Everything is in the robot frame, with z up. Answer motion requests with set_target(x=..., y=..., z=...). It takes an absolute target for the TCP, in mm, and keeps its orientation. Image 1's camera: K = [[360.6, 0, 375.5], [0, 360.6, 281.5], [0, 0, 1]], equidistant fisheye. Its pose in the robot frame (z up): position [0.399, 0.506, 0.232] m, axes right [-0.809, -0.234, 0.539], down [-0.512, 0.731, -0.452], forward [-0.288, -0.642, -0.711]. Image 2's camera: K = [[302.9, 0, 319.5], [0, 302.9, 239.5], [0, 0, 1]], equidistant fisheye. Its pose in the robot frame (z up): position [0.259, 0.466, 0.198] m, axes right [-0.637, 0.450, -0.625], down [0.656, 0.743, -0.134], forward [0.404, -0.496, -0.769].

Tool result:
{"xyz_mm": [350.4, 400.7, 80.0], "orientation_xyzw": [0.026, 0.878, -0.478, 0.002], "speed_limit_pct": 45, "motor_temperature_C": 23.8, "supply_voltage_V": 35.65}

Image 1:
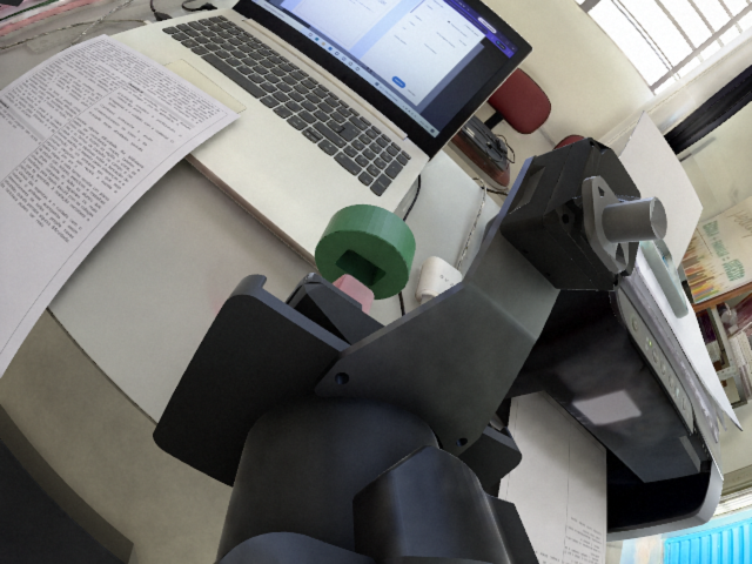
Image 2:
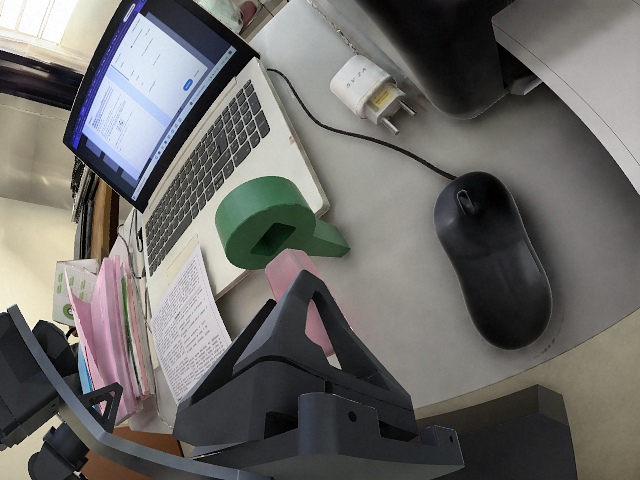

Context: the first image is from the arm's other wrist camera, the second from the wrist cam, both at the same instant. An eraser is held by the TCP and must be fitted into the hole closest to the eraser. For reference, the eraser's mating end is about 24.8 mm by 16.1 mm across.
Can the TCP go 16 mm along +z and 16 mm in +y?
set_target(x=350.4, y=416.7, z=96.0)
